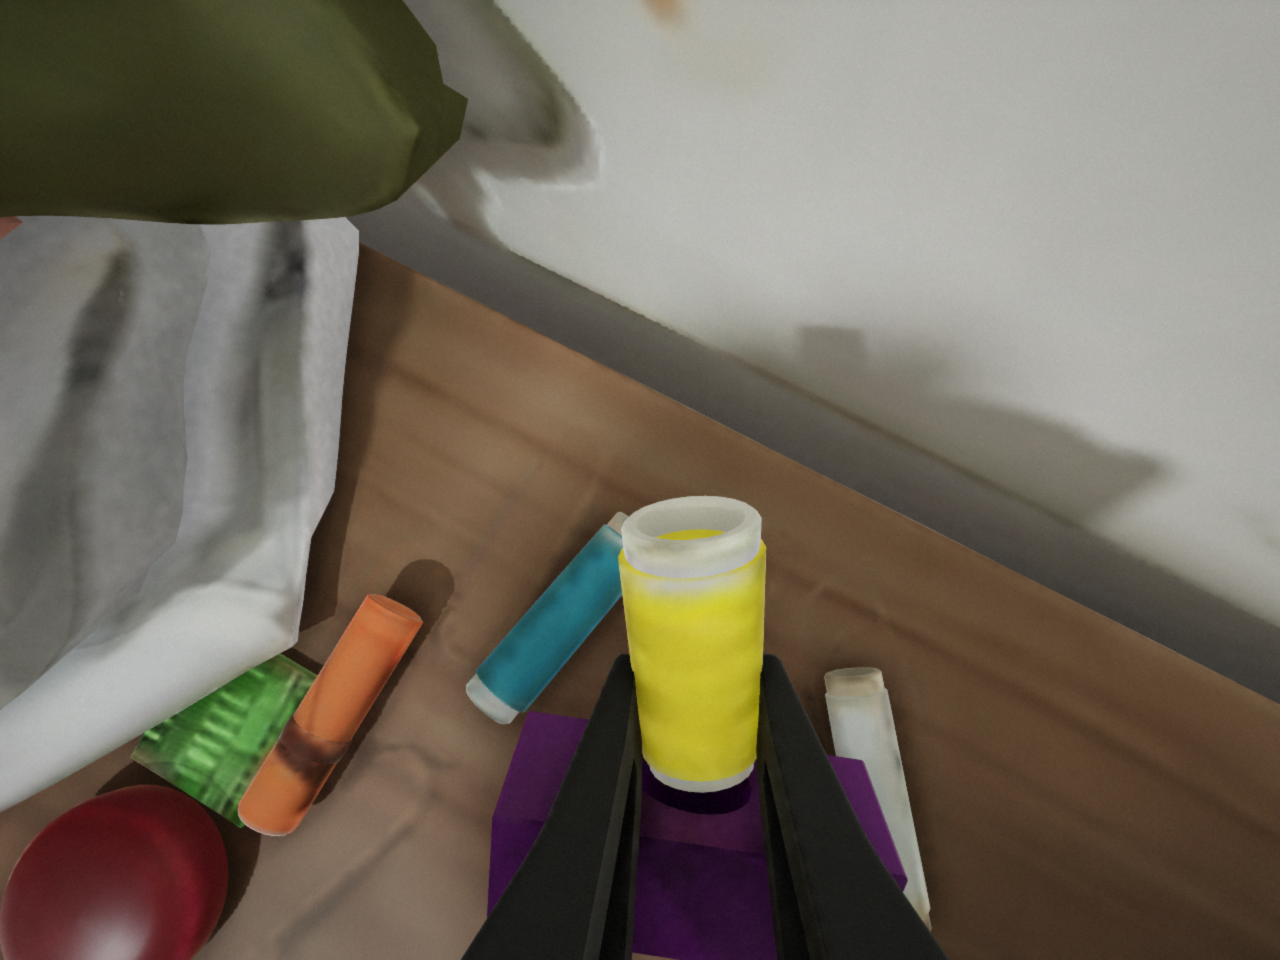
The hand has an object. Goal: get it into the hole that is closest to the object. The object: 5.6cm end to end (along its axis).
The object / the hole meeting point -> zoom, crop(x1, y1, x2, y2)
crop(520, 400, 1070, 950)
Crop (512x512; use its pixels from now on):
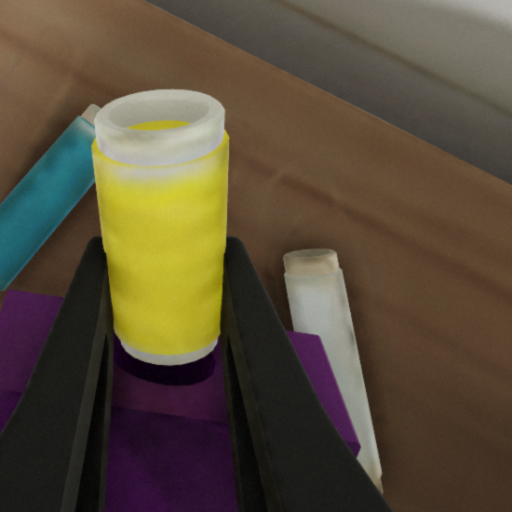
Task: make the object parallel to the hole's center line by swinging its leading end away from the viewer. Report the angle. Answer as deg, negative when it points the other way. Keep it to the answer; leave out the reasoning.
-14
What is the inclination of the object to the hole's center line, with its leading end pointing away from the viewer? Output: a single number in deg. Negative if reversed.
14
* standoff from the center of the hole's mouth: 0.0043 m
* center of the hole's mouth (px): [161, 355]
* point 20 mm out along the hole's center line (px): [178, 275]
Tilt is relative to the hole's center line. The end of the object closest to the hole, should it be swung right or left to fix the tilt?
It should be swung left.
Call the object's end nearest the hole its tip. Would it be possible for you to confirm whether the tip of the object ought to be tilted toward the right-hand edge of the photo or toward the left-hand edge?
It ought to be tilted toward the left-hand edge.
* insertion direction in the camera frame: [-0.13, 0.93, 0.35]
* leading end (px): [168, 339]
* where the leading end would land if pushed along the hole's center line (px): [165, 356]
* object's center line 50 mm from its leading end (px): [155, 141]
